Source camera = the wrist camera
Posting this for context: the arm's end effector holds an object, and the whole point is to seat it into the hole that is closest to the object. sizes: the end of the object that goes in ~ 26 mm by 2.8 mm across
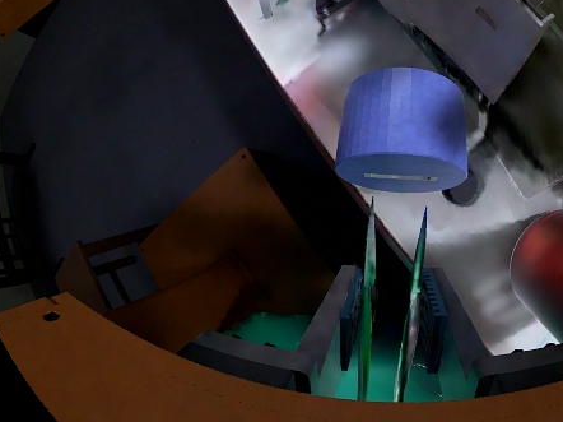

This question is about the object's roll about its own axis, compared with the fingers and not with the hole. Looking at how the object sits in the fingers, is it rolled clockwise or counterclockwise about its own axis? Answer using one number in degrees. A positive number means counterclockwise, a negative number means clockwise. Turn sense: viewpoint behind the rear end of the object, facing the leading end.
-11
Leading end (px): [400, 199]
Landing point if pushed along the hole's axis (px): [401, 172]
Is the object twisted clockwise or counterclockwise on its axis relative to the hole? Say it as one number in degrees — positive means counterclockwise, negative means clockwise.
-12
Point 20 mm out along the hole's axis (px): [398, 218]
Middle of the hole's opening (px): [400, 177]
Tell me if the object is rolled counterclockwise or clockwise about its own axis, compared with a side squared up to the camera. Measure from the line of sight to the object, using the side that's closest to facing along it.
Clockwise
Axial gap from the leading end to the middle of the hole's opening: 13 mm
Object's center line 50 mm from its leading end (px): [389, 312]
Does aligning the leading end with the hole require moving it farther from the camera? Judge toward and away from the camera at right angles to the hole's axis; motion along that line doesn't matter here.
Yes
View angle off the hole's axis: 74°
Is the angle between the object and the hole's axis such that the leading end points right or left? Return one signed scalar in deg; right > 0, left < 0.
+1
